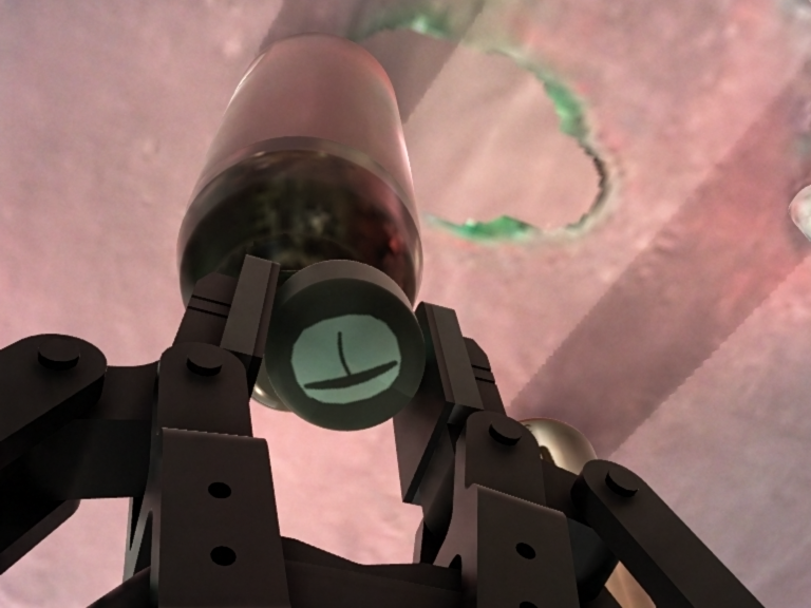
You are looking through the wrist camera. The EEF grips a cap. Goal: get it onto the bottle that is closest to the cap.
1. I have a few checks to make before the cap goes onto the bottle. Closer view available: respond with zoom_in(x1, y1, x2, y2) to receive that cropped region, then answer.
zoom_in(220, 80, 580, 440)
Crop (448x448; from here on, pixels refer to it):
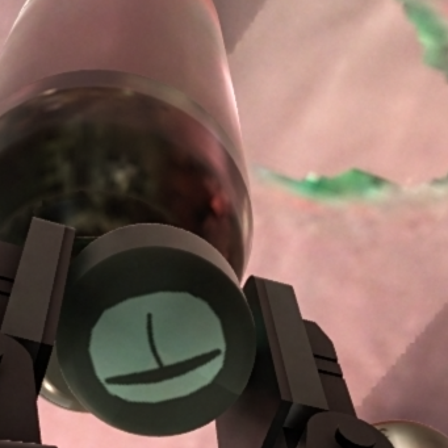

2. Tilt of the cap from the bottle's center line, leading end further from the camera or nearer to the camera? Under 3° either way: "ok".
further

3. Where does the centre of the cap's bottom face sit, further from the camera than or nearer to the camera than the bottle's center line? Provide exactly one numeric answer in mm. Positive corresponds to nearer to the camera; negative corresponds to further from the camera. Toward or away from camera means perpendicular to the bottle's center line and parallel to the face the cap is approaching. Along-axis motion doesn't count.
14.9

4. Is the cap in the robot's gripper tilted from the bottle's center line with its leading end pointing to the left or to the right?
left

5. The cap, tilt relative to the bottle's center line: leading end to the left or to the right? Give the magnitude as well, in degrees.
3° left

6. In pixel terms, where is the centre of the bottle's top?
x=87, y=364

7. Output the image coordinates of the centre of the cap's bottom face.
x=151, y=312

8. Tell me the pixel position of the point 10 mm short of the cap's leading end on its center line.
x=154, y=335

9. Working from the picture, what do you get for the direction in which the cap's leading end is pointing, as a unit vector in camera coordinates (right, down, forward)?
[-0.13, -0.31, 0.94]

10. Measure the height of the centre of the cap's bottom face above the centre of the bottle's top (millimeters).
6.1

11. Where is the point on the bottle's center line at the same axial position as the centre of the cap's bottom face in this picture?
x=84, y=385

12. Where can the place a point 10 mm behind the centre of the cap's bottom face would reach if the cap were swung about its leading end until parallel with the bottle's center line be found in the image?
x=149, y=346

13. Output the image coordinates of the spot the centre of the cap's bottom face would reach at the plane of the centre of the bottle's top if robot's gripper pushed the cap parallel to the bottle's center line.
x=151, y=292
